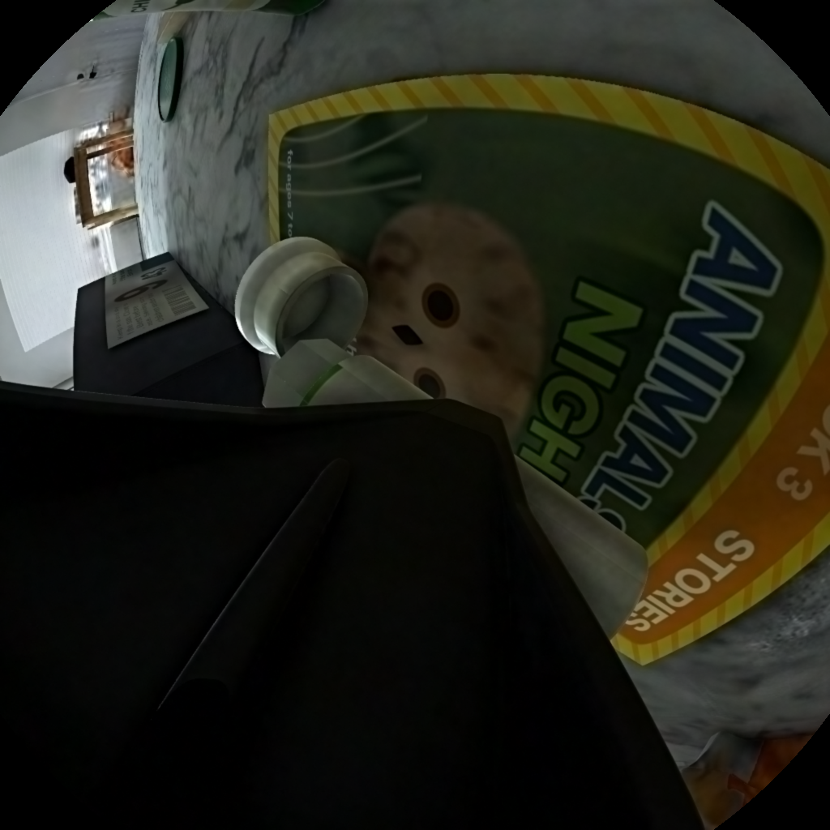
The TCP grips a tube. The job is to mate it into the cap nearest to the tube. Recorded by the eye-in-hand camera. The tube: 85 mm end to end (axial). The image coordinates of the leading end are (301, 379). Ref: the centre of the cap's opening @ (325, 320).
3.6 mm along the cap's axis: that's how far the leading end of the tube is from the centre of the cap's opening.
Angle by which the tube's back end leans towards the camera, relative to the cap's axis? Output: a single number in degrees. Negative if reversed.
-2
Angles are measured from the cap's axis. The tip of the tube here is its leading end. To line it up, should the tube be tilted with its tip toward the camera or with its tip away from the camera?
Tilt it 2° with its tip away from the camera.
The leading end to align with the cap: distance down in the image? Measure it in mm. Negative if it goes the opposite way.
-15.0
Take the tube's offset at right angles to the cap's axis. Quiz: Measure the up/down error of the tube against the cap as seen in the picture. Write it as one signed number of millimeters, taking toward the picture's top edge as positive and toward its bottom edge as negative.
-15.0 mm
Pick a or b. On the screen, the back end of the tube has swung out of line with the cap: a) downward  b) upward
b
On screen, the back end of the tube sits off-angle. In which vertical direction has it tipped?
Up
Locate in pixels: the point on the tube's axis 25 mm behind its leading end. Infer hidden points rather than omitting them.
(373, 438)
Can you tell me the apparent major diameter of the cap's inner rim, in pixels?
102
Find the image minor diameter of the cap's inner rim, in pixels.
67
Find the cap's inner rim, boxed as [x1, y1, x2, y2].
[282, 273, 363, 364]
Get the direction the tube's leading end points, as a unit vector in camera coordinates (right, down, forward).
[-0.77, -0.55, 0.33]
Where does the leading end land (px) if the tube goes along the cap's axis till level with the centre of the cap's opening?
(293, 372)
